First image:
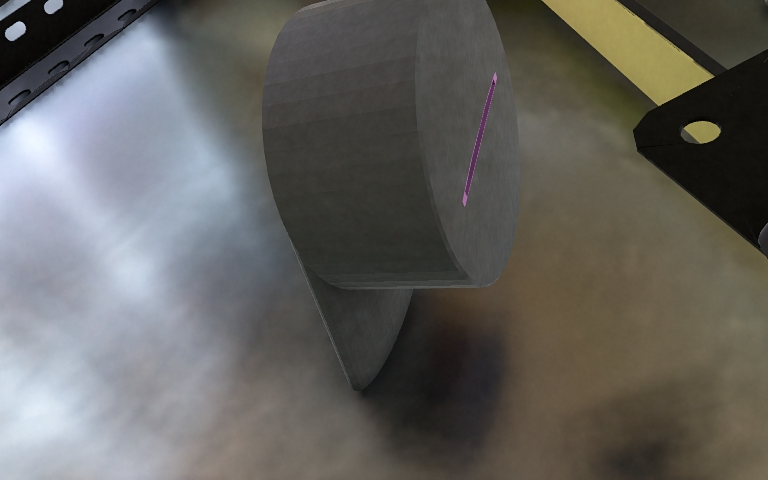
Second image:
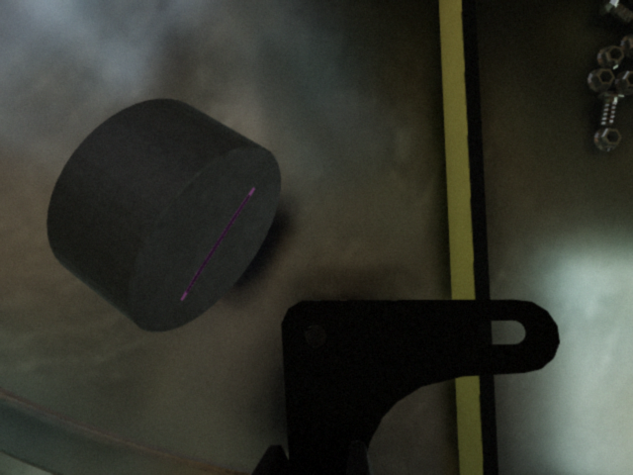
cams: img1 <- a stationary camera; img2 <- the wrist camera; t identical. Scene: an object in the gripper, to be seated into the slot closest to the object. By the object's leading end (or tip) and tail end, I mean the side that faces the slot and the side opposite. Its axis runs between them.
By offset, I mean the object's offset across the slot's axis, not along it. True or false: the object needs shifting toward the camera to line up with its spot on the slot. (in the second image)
True
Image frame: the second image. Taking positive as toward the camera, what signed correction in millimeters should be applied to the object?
+1.6 mm
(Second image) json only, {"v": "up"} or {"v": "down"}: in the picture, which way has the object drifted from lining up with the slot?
{"v": "down"}
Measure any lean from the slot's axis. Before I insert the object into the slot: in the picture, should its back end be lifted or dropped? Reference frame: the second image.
Lifted
